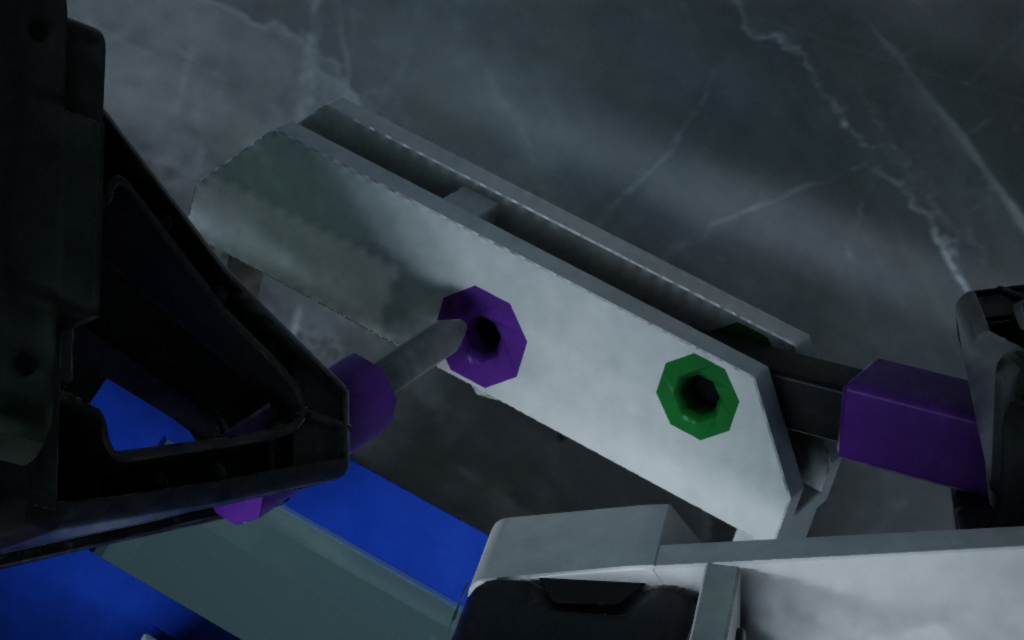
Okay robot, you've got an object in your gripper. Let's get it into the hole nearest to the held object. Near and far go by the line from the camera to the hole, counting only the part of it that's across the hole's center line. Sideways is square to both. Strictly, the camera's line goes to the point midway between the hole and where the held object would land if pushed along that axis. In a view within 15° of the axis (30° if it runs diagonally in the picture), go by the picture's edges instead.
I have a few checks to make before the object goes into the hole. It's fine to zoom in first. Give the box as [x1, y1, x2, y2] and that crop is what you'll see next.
[320, 230, 530, 440]
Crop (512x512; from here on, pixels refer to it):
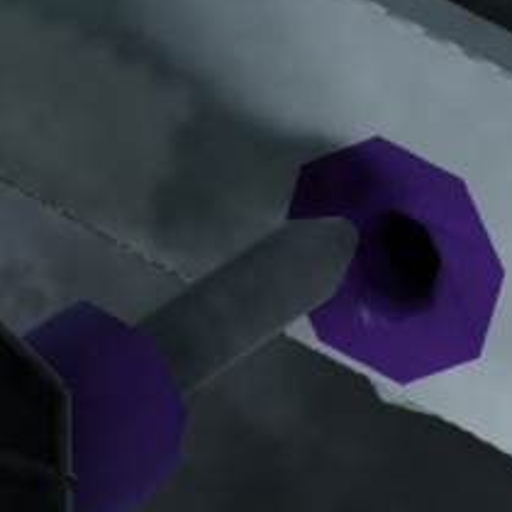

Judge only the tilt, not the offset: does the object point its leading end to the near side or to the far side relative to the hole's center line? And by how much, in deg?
5.9 degrees to the near side

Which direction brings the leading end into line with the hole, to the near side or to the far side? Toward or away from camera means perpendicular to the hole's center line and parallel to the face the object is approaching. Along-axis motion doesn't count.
far side

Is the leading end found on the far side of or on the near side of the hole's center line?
near side

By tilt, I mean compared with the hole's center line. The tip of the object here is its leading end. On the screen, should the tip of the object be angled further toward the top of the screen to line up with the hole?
No

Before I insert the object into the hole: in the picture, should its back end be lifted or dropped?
Lifted

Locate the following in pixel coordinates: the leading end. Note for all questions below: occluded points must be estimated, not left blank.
(345, 233)

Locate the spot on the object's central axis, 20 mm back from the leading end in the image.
(176, 347)

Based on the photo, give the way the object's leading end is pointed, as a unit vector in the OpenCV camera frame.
[0.55, -0.38, 0.75]

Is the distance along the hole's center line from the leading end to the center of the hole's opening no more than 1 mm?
no

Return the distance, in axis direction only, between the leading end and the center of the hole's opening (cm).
0.86

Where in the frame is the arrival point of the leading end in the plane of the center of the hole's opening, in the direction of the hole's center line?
(408, 194)
